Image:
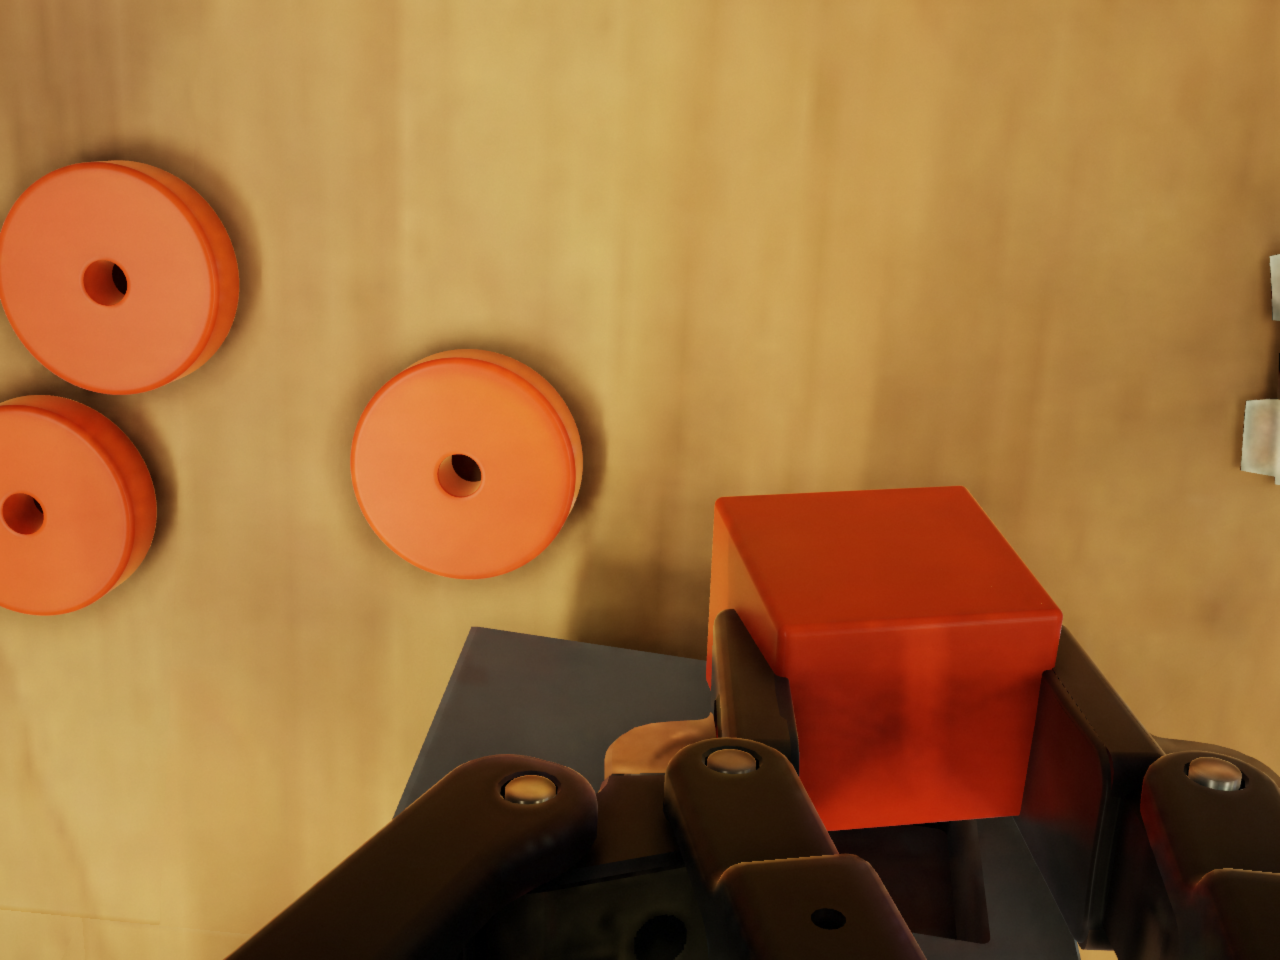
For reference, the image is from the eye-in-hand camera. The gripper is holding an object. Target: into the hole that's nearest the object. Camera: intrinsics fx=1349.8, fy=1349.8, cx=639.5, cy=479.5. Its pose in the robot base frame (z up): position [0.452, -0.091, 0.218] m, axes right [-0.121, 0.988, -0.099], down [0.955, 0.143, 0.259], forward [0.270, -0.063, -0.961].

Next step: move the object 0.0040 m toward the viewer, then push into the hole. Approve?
Not yet. Tilt the object's back end 5° to the right, pivoting on its leading end. Twist it 15° clockwise, as seen from its back end. Then make that move, and slide it straight in.

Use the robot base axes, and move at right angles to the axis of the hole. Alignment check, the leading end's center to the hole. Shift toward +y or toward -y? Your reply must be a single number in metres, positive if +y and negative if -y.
-0.0009

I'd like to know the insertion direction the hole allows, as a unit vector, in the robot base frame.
[0.98, 0.00, -0.21]

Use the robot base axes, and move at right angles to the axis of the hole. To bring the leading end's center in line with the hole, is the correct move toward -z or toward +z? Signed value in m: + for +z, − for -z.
0.0038

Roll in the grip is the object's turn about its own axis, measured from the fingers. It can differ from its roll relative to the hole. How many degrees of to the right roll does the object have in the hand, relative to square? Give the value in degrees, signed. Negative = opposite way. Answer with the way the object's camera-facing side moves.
9

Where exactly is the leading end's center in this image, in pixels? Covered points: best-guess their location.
(858, 743)

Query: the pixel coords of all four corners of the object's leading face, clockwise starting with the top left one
(704, 678), (940, 663), (1036, 817), (759, 840)

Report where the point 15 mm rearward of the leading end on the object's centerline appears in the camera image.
(869, 643)

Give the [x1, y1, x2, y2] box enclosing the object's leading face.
[704, 663, 1036, 840]

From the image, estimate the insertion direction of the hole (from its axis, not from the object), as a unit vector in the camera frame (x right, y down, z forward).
[-0.10, 0.88, 0.47]

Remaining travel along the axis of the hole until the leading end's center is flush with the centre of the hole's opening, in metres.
0.0093 m

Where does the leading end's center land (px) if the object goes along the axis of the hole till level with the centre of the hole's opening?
(846, 799)

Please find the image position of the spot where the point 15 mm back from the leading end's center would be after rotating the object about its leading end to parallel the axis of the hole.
(879, 646)
